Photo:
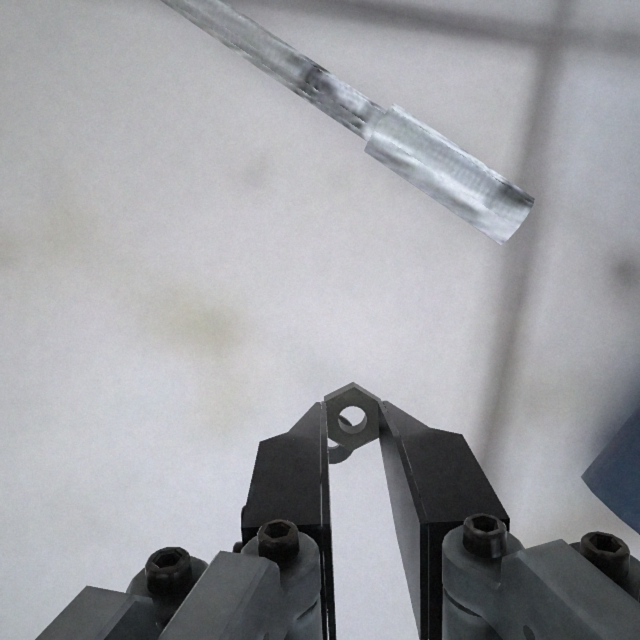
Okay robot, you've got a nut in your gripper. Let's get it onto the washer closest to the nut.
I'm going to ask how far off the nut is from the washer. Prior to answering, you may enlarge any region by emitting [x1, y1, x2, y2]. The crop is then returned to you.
[230, 310, 430, 510]
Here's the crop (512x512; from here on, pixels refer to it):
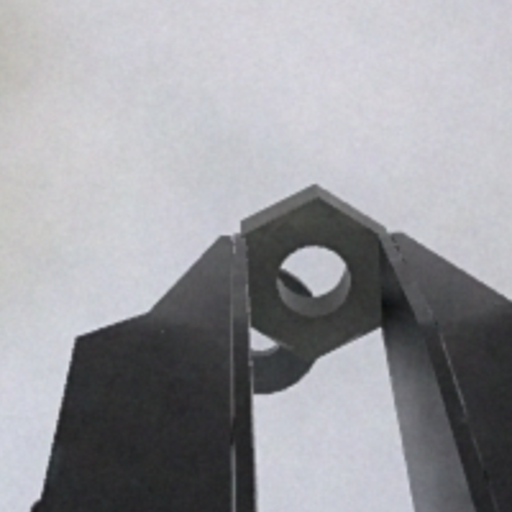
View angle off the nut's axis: 18 deg
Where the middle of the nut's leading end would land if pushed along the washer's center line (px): (308, 253)
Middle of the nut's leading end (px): (310, 261)
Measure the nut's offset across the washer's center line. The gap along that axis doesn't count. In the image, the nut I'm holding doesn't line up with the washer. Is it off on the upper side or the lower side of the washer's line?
upper
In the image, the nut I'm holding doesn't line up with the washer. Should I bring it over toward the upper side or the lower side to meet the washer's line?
lower
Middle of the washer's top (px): (259, 332)
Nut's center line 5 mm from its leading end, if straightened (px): (312, 269)
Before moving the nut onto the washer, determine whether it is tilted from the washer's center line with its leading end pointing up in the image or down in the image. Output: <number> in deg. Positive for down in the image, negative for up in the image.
-10
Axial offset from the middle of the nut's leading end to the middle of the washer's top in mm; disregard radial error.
Hard to tell when looking along the axis: about 0 to 15 mm. A look from the side would help.
